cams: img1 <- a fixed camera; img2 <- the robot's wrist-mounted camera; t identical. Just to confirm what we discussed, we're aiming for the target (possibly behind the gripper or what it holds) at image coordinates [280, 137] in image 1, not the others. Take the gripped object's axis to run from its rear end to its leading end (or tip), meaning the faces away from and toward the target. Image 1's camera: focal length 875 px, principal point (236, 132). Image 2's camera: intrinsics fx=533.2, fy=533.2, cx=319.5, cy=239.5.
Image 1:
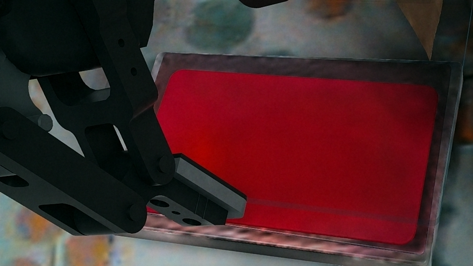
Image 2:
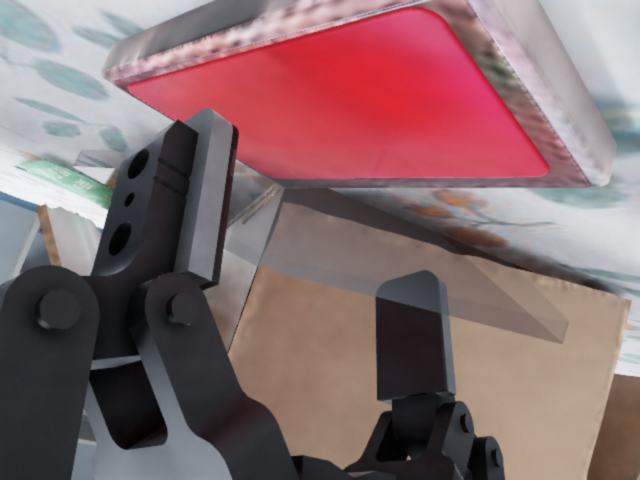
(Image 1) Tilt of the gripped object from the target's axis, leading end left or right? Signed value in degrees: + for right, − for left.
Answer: -0.6

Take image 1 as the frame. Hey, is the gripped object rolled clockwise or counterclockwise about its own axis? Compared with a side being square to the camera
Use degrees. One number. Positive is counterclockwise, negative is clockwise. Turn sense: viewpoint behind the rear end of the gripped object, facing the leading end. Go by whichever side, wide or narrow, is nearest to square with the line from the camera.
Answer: -27.7

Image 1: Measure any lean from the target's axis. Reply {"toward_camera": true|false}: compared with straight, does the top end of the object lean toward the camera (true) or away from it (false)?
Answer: {"toward_camera": true}

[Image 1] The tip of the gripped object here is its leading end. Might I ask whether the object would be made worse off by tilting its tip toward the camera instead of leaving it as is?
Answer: No

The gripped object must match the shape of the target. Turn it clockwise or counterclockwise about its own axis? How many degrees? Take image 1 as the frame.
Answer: Clockwise, 1.1°

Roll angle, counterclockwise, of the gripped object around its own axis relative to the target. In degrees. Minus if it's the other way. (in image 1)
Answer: +1.1

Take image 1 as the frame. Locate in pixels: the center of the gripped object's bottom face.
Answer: (277, 94)

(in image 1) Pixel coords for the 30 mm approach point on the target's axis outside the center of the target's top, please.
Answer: (263, 96)

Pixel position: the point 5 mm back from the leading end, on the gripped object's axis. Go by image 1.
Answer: (274, 87)

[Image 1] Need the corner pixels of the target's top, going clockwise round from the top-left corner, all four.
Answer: (164, 44), (453, 64), (423, 253), (109, 210)

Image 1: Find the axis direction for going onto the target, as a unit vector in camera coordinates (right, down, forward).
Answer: [0.24, 0.50, 0.84]

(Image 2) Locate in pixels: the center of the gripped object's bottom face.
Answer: (297, 228)

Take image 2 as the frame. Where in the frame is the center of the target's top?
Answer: (328, 135)

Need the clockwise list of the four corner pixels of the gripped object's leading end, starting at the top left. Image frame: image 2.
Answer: (76, 150), (394, 148), (579, 328), (265, 255)

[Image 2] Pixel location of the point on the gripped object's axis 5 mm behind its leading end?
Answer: (290, 244)

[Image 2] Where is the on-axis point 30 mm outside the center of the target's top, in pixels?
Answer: (295, 235)

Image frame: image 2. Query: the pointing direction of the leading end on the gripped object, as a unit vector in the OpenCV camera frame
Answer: [0.37, -0.90, 0.20]

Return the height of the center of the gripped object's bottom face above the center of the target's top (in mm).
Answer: 27.1 mm

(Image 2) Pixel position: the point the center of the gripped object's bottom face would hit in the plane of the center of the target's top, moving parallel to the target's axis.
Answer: (325, 141)

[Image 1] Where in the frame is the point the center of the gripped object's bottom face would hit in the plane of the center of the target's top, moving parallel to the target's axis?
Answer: (291, 131)
